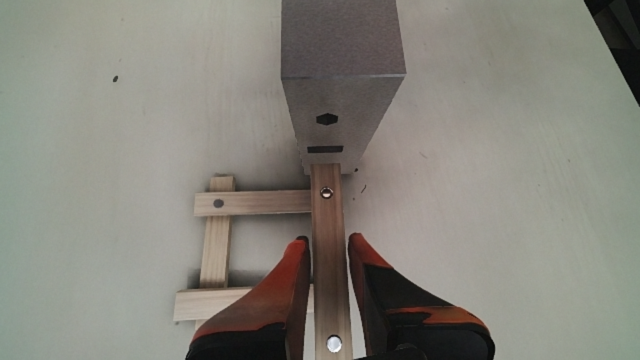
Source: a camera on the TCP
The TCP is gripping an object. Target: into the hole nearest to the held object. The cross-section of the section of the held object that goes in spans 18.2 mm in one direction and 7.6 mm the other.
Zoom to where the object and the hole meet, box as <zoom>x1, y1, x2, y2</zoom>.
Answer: <zoom>250, 130, 400, 280</zoom>
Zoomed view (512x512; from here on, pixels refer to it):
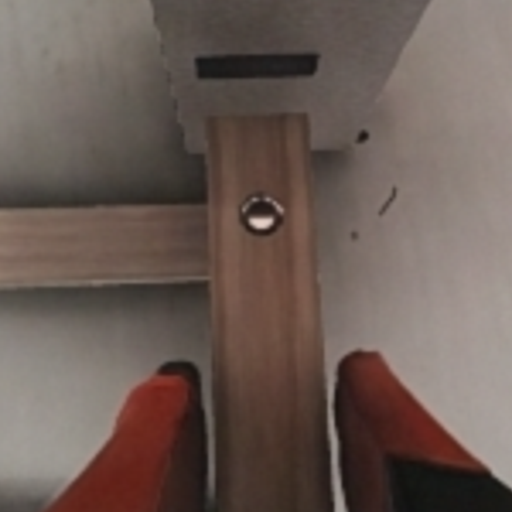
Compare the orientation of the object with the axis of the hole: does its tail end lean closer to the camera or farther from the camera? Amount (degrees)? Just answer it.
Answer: 2° closer
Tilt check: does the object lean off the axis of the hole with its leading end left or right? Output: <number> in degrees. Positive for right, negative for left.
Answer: 0
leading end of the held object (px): (256, 121)
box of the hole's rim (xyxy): [194, 52, 320, 79]
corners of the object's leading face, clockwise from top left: (205, 115), (308, 112), (304, 126), (206, 129)
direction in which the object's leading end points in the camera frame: [-0.04, -0.96, 0.27]
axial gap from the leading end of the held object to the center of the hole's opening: 9.1 mm
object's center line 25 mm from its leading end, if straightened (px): (261, 259)
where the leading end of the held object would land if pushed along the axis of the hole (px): (254, 73)
